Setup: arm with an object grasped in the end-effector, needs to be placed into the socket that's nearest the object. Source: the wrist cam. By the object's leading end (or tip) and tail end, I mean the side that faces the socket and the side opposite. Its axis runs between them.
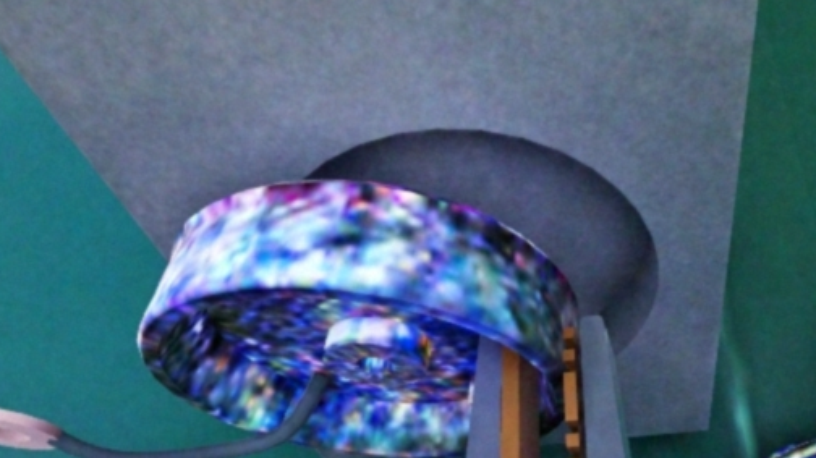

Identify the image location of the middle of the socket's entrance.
(469, 293)
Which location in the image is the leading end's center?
(389, 301)
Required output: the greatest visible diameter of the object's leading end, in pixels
393 px
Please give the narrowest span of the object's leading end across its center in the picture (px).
195 px
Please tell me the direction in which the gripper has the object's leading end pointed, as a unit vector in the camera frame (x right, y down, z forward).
[0.03, -0.82, 0.57]
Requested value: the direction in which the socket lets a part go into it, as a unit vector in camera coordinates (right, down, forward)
[-0.03, -0.70, 0.71]
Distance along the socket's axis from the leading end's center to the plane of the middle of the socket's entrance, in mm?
6 mm
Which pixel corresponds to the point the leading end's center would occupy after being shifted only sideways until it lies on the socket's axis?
(467, 316)
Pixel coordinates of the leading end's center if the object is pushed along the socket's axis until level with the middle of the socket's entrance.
(394, 278)
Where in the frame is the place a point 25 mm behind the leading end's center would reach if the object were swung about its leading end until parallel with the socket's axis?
(365, 411)
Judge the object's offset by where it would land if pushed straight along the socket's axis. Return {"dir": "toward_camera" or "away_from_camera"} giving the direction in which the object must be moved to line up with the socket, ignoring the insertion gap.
{"dir": "away_from_camera"}
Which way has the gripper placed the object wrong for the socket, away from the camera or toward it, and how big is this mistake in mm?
Toward the camera, 1 mm.
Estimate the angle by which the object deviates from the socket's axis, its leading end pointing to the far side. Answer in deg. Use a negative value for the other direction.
-11
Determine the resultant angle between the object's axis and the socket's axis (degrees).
11°
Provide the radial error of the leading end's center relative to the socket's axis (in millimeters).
16 mm
